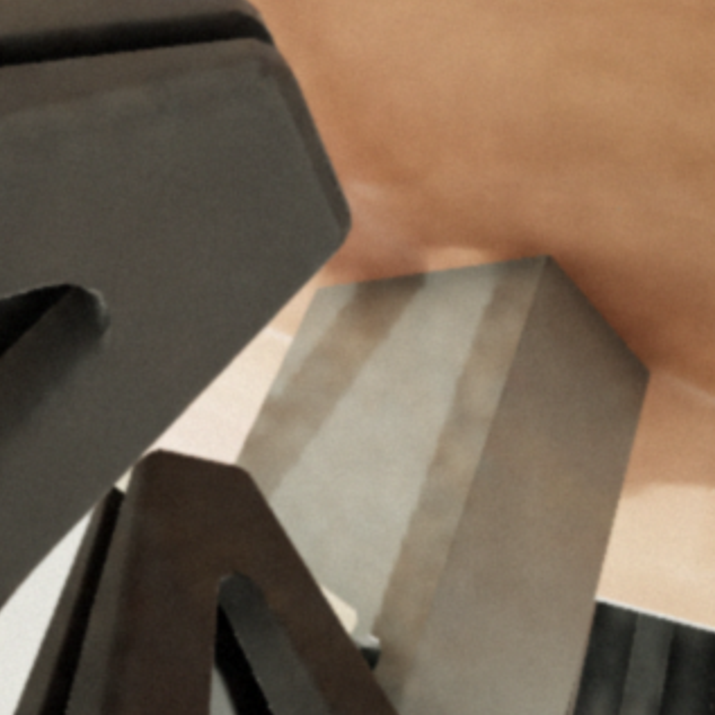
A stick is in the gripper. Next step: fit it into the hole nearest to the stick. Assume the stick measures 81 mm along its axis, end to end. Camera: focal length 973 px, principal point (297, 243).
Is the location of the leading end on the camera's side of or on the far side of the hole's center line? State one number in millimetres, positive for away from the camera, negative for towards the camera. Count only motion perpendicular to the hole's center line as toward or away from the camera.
0

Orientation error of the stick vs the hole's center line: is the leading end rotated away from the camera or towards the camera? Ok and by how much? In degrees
Towards, 11°

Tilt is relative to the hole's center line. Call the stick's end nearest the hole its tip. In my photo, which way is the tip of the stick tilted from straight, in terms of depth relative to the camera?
Toward the camera

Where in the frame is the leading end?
(343, 626)

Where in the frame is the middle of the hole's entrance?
(358, 658)

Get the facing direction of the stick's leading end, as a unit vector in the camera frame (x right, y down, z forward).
[0.72, 0.63, 0.29]

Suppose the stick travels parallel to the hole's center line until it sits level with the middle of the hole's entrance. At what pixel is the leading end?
(369, 644)
